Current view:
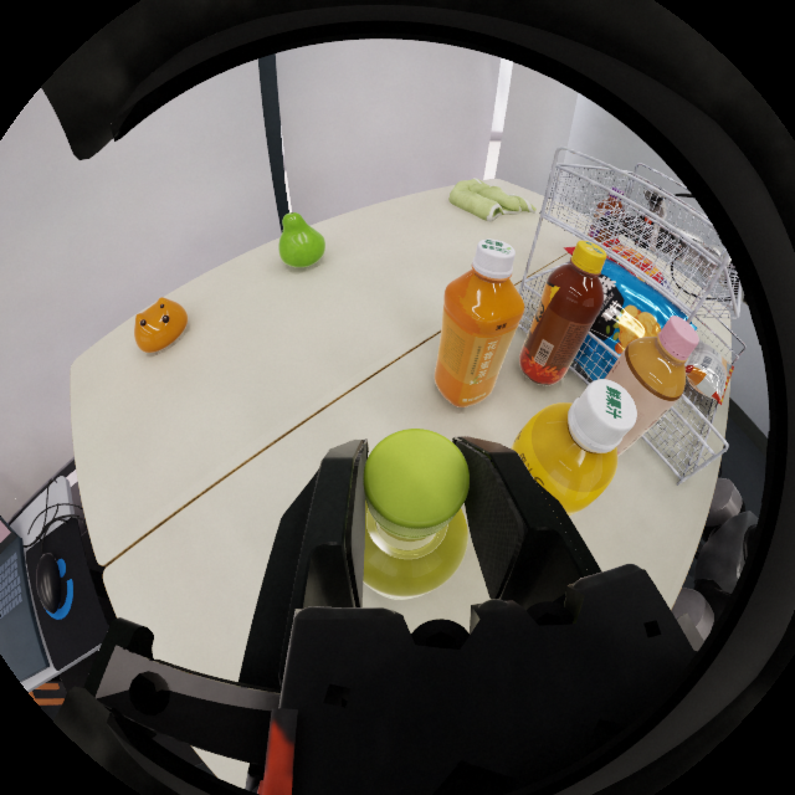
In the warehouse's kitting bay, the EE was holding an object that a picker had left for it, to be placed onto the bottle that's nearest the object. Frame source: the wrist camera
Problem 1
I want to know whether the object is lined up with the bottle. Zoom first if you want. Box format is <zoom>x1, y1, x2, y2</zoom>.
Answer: <zoom>310, 420, 470, 580</zoom>
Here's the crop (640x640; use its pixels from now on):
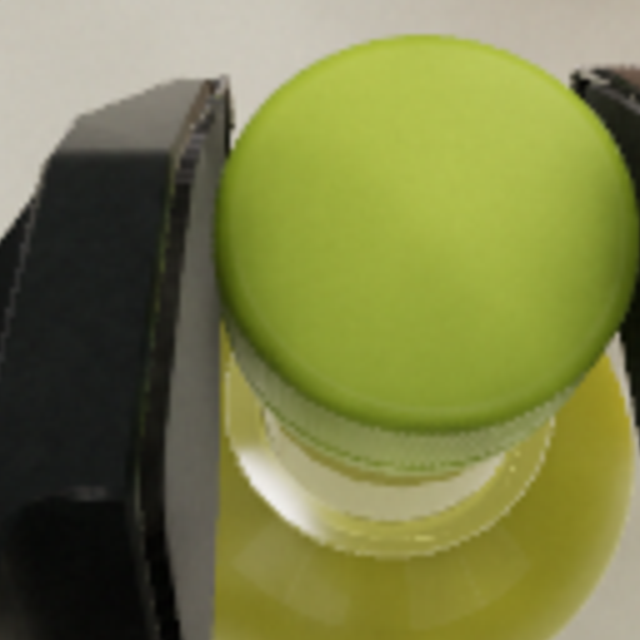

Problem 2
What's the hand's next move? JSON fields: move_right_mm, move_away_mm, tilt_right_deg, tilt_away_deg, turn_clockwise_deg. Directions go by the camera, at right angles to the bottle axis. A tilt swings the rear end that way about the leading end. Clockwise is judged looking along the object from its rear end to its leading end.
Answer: {"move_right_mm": -0.2, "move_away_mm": -2.0, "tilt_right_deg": -1, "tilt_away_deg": 3, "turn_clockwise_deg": 0}
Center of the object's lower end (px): [411, 293]
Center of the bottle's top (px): [399, 348]
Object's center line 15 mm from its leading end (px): [426, 233]
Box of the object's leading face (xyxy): [223, 125, 595, 475]
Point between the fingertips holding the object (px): [402, 82]
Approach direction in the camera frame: [-0.01, 0.59, 0.81]
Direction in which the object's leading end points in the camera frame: [-0.03, 0.54, 0.84]
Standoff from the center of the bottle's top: 8.5 mm
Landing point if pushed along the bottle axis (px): [406, 326]
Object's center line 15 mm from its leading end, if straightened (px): [423, 222]
